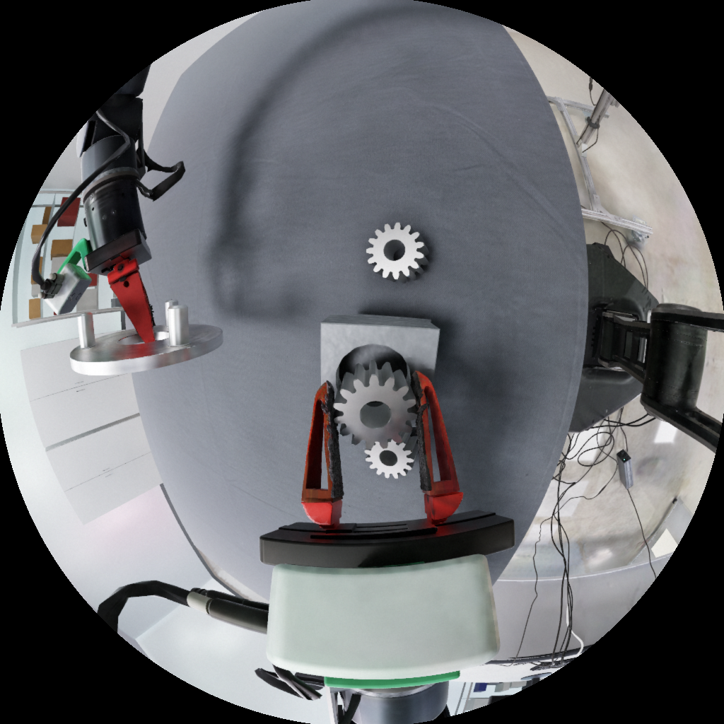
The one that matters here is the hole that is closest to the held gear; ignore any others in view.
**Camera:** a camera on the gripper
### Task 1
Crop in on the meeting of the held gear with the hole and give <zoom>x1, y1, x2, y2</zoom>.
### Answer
<zoom>270, 300, 440, 470</zoom>
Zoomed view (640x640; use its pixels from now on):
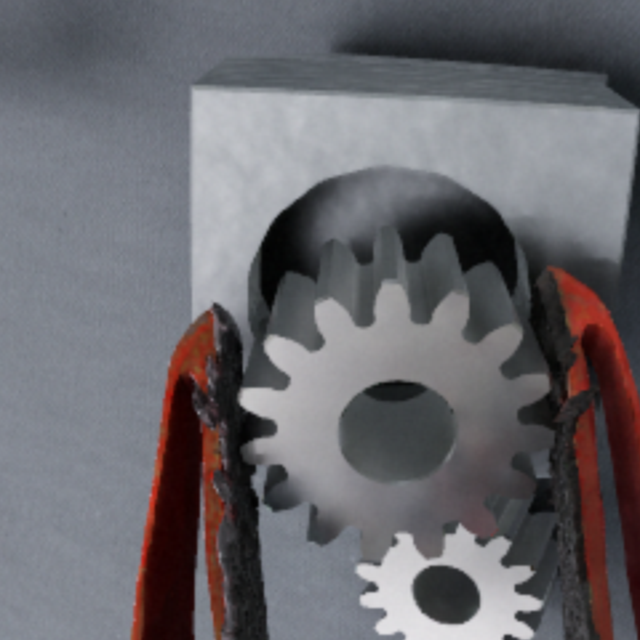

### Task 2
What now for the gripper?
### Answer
Shift the held gear 1 mm left and 8 mm to the near side. Then slide it straight in.
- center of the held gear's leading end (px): [393, 357]
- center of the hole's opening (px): [389, 304]
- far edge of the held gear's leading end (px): [395, 475]
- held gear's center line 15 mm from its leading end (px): [396, 400]
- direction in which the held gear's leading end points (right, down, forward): [0.02, -0.28, 0.96]
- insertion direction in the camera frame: [0.04, -0.30, 0.95]
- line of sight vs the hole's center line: 22°
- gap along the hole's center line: 2 mm
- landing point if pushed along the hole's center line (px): [393, 352]
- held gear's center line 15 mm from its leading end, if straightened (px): [394, 402]
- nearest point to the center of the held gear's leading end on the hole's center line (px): [389, 308]
